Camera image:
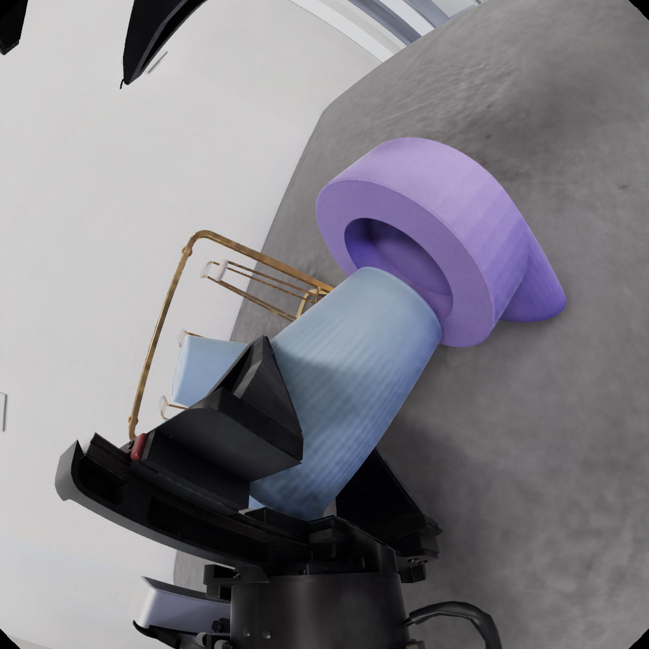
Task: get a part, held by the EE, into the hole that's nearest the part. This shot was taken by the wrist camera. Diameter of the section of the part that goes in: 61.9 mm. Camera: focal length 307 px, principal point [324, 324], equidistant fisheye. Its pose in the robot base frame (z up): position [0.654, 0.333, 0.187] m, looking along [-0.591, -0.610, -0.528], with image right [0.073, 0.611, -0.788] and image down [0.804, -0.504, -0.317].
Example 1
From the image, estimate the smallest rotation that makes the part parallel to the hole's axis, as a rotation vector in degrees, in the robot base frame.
[-1, -1, 1]
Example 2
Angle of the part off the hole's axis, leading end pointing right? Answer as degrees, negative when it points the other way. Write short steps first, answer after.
Leading end at [398, 305]
50 mm back along its center line: [336, 377]
If it were straight, that would be at [335, 376]
The difference has a component of 1.3 px right
At about 2.01 px/mm, that's 1.3 / 2.01 = 0.6 mm
Its back end leans asin(0.6 / 50) = 1° that way, so its leading end points left
Answer: -1
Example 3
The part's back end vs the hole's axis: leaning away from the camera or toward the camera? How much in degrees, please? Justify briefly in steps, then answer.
If it were straight, the part would be seen about 67° from end-on
It's seen about 68° from end-on
Its back end leans 68 - 67 = 1° away from the camera, so its leading end points toward the camera
Answer: 1° away
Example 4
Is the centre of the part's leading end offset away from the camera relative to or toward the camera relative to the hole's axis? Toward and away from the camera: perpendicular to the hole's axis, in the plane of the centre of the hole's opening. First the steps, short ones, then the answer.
Leading end at [398, 305], hole at [395, 273]
Gap along the axis ≈ 1.3 mm
Pushed straight in, it lands at [399, 304]
Its miss has a component of 19.9 px away from the camera
Scale that way ≈ 0.85 px/mm
Offset = 19.9 / 0.85 = 23.4 mm
Answer: away
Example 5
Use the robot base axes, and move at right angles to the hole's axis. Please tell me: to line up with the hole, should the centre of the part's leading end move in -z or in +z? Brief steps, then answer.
Move right ≈ -11.8 mm, along [0.65, 0.18, -0.74]
Move away from the camera ≈ -23.5 mm, along [-0.41, -0.74, -0.54]
z: -11.8 × -0.74 + -23.5 × -0.54 = 21.4 mm
Answer: +z
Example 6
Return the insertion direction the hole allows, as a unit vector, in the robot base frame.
[-0.64, 0.65, -0.41]
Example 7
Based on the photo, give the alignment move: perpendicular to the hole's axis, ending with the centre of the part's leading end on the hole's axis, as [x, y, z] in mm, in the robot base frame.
[2.0, 15.2, 21.3]
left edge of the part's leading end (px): [357, 270]
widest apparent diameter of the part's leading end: 108 px
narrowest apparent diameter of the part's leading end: 40 px
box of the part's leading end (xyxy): [357, 265, 442, 341]
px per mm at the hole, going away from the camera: 1.0
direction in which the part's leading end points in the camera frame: [0.67, -0.73, 0.17]
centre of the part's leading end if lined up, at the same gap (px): [393, 275]
